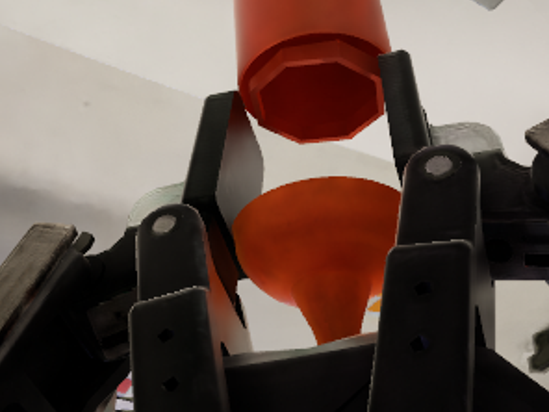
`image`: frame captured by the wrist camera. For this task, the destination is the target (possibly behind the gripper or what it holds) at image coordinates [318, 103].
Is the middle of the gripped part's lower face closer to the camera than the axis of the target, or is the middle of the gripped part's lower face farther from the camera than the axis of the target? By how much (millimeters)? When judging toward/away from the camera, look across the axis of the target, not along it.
Farther, 0.8 mm

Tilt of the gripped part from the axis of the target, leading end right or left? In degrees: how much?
Left, 1.3 degrees

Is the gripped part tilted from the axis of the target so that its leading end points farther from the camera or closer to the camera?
Farther

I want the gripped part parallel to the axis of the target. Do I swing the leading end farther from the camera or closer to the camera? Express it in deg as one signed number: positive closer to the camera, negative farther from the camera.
2.9
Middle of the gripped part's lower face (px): (325, 230)
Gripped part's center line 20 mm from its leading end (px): (331, 323)
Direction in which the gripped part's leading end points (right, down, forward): [-0.04, -0.64, 0.77]
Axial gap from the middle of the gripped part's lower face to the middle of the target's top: 30.6 mm
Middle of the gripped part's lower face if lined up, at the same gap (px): (324, 228)
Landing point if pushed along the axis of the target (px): (319, 105)
